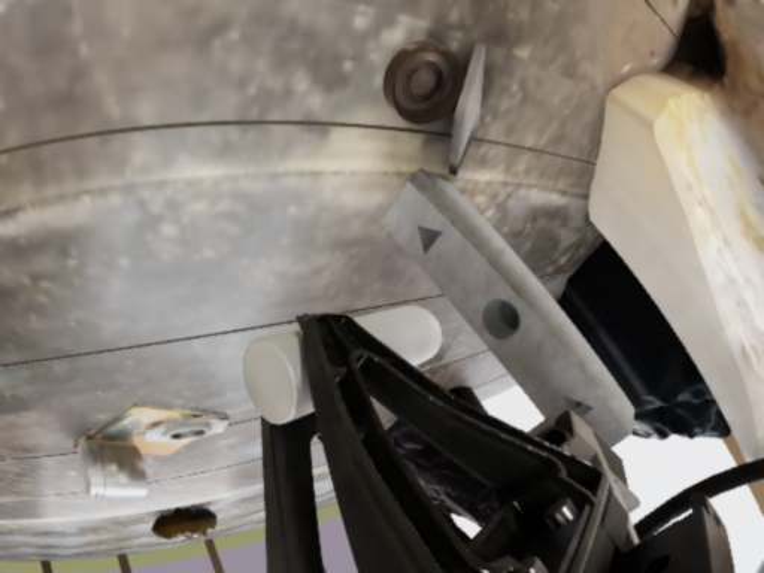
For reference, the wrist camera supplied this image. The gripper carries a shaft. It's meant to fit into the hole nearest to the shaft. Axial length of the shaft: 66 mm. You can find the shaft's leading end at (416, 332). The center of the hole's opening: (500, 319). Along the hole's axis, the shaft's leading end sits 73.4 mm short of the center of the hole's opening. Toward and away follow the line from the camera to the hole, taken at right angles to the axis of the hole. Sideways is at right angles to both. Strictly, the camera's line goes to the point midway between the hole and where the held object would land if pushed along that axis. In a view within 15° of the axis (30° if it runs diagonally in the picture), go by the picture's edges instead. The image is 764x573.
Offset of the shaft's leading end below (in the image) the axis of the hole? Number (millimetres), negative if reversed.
-7.2
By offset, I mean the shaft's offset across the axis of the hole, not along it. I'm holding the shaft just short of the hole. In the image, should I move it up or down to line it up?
down
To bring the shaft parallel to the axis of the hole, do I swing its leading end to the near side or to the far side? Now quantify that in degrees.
6.4 deg to the near side
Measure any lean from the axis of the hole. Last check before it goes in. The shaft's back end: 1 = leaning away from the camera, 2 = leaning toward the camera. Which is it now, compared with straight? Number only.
2
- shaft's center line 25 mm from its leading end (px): (377, 345)
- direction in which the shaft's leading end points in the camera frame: [0.55, -0.05, 0.83]
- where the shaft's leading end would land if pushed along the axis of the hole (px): (495, 306)
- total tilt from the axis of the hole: 6.4 deg
